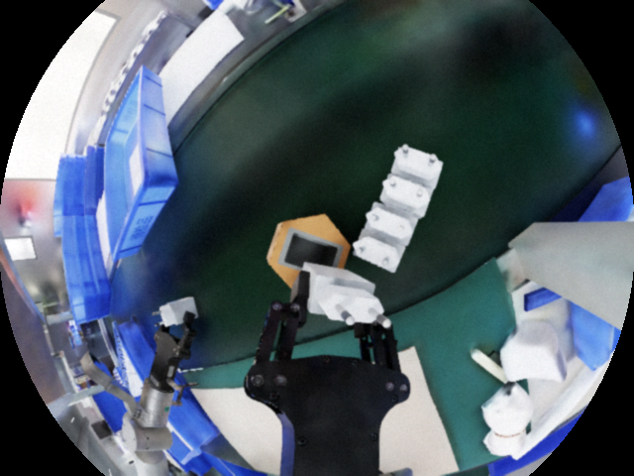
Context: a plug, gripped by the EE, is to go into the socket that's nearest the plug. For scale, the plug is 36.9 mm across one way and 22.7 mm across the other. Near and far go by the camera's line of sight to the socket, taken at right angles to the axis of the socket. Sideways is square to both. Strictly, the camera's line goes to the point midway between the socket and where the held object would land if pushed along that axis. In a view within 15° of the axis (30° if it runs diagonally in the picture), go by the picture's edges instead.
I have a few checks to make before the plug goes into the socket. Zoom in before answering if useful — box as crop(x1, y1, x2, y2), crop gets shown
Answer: crop(230, 190, 390, 350)
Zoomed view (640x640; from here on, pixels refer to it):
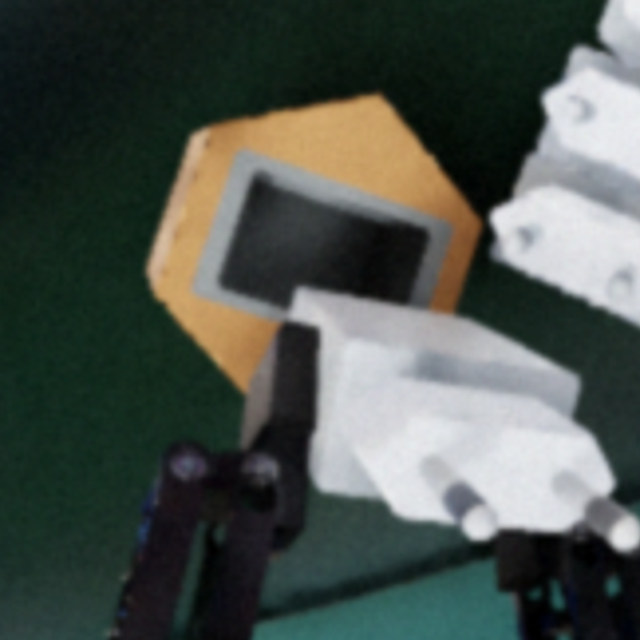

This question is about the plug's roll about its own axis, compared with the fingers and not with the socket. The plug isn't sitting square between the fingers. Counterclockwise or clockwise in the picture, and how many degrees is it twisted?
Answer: Counterclockwise, 4°

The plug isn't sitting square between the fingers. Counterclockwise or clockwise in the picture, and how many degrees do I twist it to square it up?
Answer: Clockwise, 4°

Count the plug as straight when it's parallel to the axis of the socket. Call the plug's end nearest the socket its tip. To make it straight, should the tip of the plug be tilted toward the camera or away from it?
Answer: The tip should be tilted 2° toward the camera.

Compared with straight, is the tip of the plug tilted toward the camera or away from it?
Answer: The tip is tilted 2° away from the camera.

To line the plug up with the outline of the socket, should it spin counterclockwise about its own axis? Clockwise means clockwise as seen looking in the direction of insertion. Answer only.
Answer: no

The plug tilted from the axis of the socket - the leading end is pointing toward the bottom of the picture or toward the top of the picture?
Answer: up

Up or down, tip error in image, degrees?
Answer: Up 3°

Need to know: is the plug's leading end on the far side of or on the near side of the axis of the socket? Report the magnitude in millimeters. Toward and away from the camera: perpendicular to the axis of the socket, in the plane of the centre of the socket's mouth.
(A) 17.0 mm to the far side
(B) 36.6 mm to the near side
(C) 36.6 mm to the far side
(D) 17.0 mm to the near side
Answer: A

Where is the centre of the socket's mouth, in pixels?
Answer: (326, 258)

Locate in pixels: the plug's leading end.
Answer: (374, 359)

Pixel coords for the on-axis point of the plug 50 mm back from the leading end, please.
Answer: (457, 437)

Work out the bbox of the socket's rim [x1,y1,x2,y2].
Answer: [215, 167, 432, 343]

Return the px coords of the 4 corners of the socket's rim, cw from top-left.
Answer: (255, 167), (432, 230), (394, 343), (215, 287)

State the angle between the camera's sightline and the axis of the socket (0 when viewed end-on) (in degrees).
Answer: 14°

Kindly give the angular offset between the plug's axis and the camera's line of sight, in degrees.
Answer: 19°

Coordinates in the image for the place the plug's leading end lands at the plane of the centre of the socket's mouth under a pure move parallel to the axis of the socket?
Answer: (368, 354)

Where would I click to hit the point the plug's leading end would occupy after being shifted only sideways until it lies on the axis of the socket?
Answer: (332, 260)

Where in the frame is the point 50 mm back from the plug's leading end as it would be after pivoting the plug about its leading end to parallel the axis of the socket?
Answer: (474, 425)
